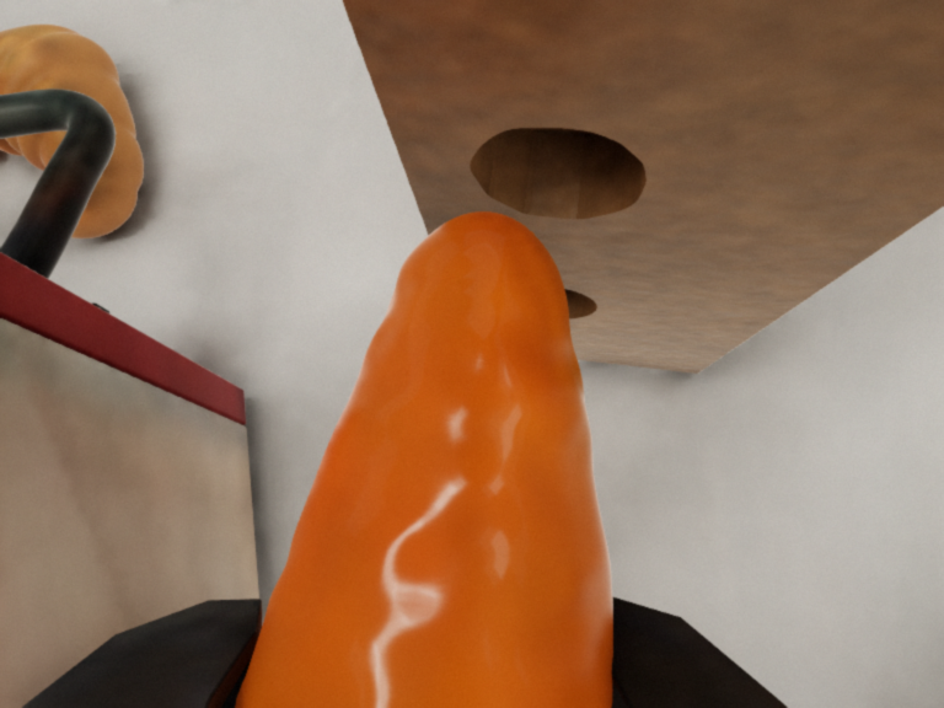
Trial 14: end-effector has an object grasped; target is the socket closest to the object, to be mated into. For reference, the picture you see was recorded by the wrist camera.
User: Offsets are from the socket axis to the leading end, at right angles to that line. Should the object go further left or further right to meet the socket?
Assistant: right
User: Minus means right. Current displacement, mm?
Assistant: 6 mm
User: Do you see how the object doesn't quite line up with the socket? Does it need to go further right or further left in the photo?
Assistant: It needs to go further right.
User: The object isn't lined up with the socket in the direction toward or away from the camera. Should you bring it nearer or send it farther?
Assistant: Farther
